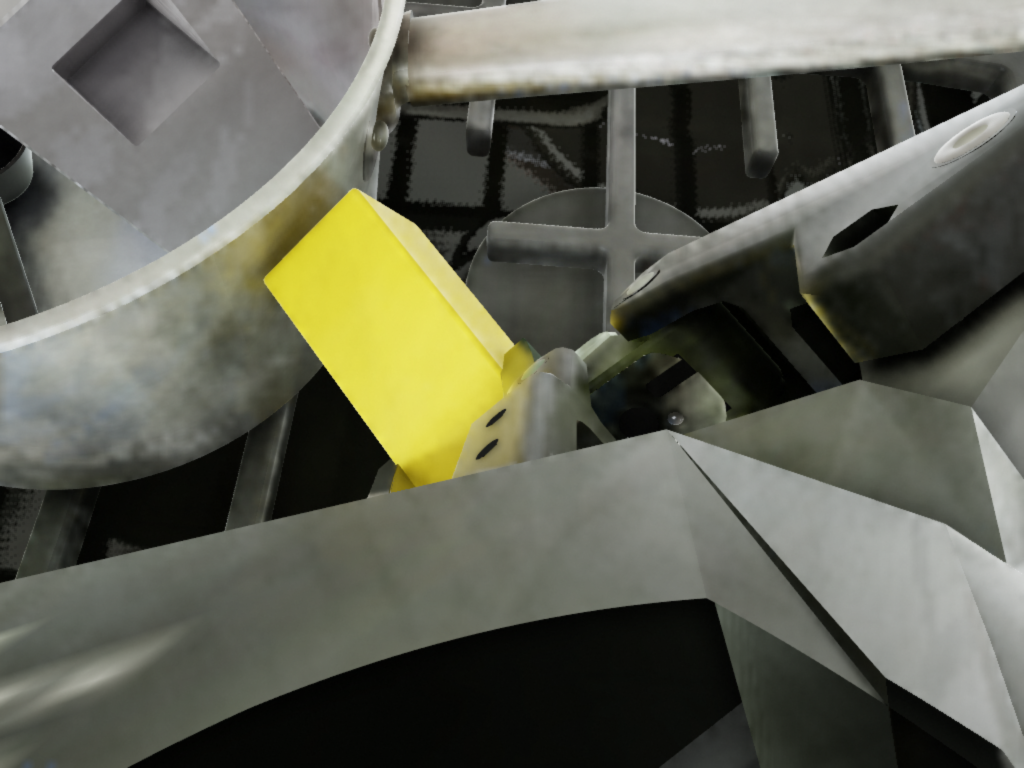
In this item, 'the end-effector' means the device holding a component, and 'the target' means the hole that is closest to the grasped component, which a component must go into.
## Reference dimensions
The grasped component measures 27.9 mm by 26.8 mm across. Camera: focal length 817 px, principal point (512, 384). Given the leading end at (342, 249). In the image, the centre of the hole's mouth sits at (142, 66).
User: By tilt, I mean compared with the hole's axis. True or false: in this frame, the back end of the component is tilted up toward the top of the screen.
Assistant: False
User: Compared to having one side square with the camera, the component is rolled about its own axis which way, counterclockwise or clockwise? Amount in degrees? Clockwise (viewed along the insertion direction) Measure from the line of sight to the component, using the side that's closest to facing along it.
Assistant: 16 degrees counterclockwise
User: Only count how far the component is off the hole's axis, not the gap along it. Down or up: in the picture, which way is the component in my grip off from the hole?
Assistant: down
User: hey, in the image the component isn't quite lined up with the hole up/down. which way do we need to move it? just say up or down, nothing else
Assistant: up
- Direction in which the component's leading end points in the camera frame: [-0.60, -0.75, 0.27]
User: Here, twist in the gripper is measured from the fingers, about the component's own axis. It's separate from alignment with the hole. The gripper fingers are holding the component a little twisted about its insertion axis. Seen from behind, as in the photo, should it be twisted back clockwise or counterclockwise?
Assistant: Clockwise
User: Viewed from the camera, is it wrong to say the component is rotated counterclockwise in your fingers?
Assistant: No
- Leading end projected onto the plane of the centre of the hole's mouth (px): (157, 84)
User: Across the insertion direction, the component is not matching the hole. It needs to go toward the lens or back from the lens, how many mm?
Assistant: Toward the lens, 6 mm.
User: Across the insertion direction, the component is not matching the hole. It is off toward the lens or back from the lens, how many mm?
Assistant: Back from the lens, 6 mm.
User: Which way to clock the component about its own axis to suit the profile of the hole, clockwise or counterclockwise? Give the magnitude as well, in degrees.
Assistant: 14 degrees clockwise
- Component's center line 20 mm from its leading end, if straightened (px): (406, 306)
